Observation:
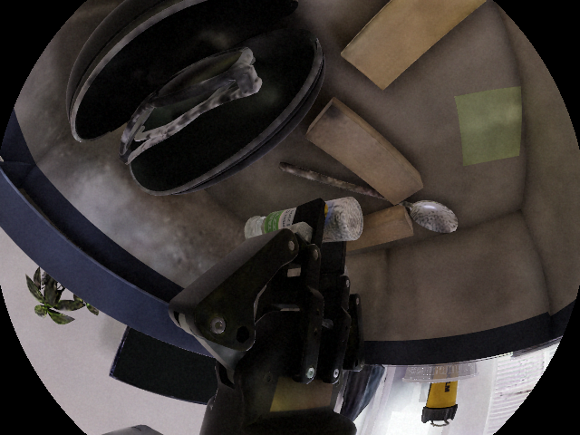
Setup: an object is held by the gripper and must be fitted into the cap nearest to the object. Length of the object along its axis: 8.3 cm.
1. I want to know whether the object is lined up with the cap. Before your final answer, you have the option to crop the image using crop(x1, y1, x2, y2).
crop(230, 150, 370, 290)
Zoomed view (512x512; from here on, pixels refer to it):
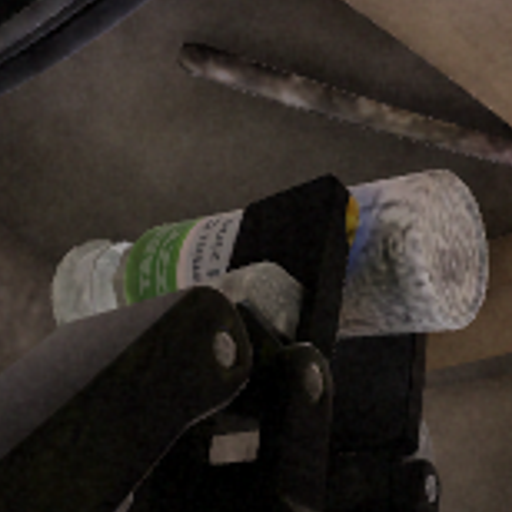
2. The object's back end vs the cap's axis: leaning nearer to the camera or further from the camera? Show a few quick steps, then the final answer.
If it were straight, the object would be seen about 46° from end-on
It's seen about 41° from end-on
Its back end leans 46 - 41 = 5° nearer to the camera, so its leading end points further from the camera
Final answer: nearer
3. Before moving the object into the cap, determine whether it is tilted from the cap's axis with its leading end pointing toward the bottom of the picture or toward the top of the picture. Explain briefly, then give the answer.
Leading end at (149, 287)
50 mm back along its center line: (311, 267)
If it were straight, that would be at (313, 226)
The difference has a component of 37.3 px toward the bottom of the picture
At about 4.92 px/mm, that's 37.3 / 4.92 = 7.6 mm
Its back end leans asin(7.6 / 50) = 9° that way, so its leading end points toward the top of the picture
Final answer: up
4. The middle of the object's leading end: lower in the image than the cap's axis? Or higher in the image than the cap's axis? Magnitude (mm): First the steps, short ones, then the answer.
Leading end at (149, 287), cap at (133, 295)
Gap along the axis ≈ 6.2 mm
Pushed straight in, it lands at (133, 293)
Its miss has a component of 1.8 px toward the top of the picture
Scale that way ≈ 3.97 px/mm
Offset = 1.8 / 3.97 = 0.5 mm
Final answer: higher, 0.5 mm
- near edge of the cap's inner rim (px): (95, 310)
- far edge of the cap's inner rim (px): (168, 282)
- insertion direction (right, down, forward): [-0.73, 0.29, 0.62]
